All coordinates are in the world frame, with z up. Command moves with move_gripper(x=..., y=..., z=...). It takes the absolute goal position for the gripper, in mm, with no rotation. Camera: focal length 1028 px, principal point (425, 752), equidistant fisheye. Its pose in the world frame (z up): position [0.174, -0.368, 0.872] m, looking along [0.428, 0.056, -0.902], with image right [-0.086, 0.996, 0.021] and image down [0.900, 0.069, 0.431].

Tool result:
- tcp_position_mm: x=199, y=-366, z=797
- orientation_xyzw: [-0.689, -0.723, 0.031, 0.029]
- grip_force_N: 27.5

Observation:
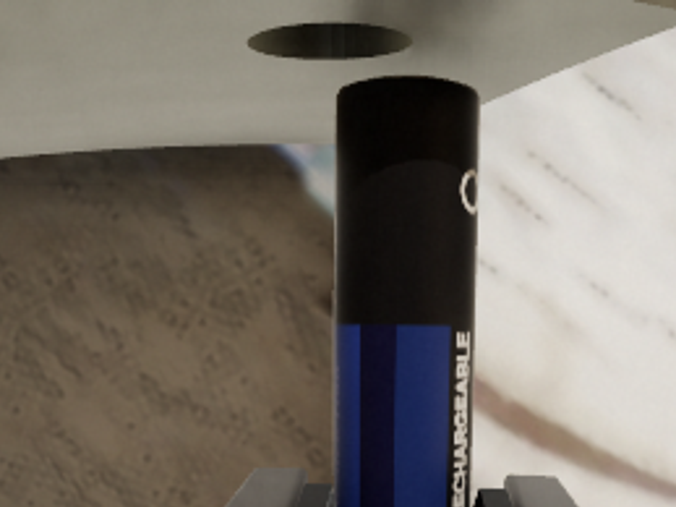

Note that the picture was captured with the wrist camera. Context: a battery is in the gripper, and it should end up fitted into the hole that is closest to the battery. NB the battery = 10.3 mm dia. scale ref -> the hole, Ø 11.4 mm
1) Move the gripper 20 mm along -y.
move_gripper(x=199, y=-386, z=797)
